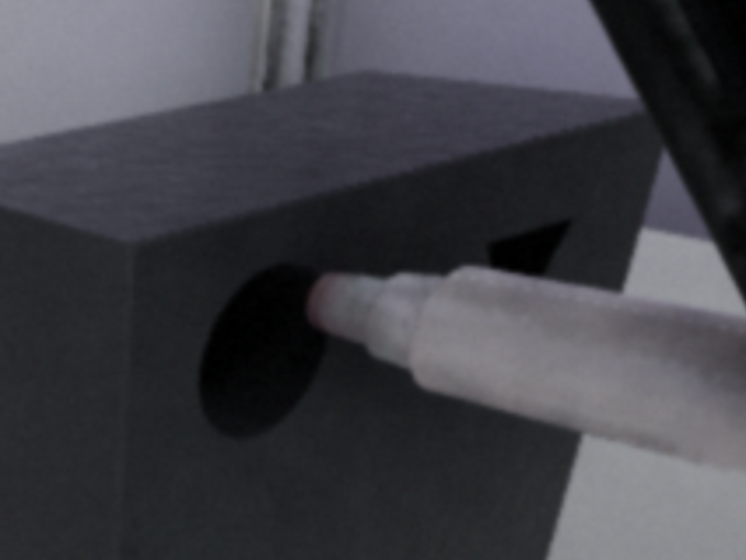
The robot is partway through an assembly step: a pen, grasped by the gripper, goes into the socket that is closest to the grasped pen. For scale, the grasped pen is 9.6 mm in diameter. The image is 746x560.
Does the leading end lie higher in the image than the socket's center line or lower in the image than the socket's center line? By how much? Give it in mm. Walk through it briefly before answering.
Leading end at (314, 298), socket at (265, 354)
Gap along the axis ≈ 1.0 mm
Pushed straight in, it lands at (305, 295)
Its miss has a component of 68.3 px up in the image
Scale that way ≈ 12.28 px/mm
Offset = 68.3 / 12.28 = 5.6 mm
Final answer: 5.6 mm higher
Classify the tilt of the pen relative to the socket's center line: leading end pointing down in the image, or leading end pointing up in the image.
Down
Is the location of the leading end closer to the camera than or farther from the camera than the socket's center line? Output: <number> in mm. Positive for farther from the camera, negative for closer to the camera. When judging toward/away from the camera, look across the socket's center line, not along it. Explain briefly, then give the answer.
Leading end at (314, 298), socket at (265, 354)
Gap along the axis ≈ 1.0 mm
Pushed straight in, it lands at (305, 295)
Its miss has a component of 14.7 px farther from the camera
Scale that way ≈ 7.31 px/mm
Offset = 14.7 / 7.31 = 2.0 mm
Final answer: 2.0
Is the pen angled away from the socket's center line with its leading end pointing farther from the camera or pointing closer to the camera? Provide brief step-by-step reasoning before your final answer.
If it were straight, the pen would be seen about 53° from end-on
It's seen about 55° from end-on
Its back end leans 55 - 53 = 2° farther from the camera, so its leading end points closer to the camera
Final answer: Closer
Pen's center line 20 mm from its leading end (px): (539, 350)
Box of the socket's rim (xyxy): [199, 262, 328, 439]
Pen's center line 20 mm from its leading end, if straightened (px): (528, 360)
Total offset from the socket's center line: 5.9 mm
